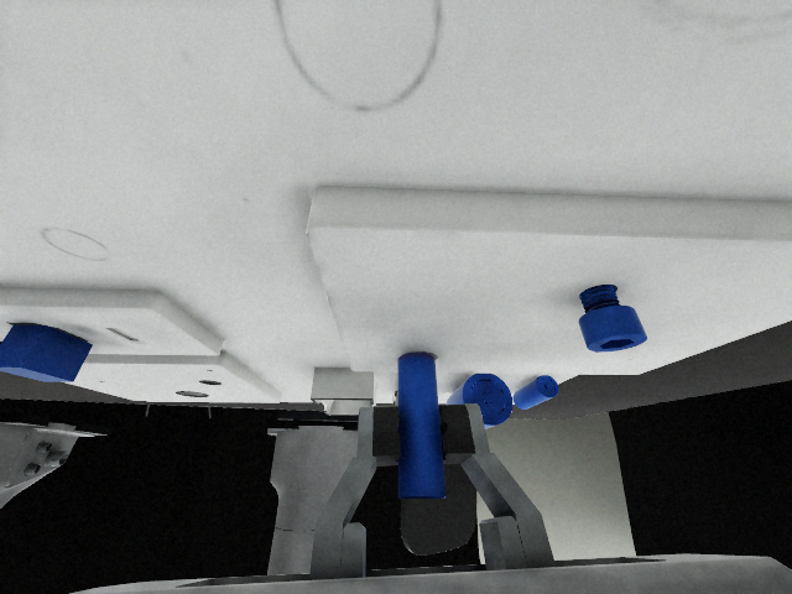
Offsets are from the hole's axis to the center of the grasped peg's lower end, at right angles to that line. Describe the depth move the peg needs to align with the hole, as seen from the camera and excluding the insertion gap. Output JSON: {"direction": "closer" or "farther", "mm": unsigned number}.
{"direction": "farther", "mm": 3.6}

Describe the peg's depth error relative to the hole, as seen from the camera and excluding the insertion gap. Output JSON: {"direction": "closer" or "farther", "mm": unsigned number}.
{"direction": "closer", "mm": 3.6}

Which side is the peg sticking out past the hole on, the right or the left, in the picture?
left

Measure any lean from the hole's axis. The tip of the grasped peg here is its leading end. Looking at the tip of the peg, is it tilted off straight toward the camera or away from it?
Away

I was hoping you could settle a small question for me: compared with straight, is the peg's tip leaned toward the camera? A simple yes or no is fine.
No

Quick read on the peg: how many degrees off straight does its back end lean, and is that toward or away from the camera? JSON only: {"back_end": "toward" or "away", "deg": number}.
{"back_end": "toward", "deg": 5}
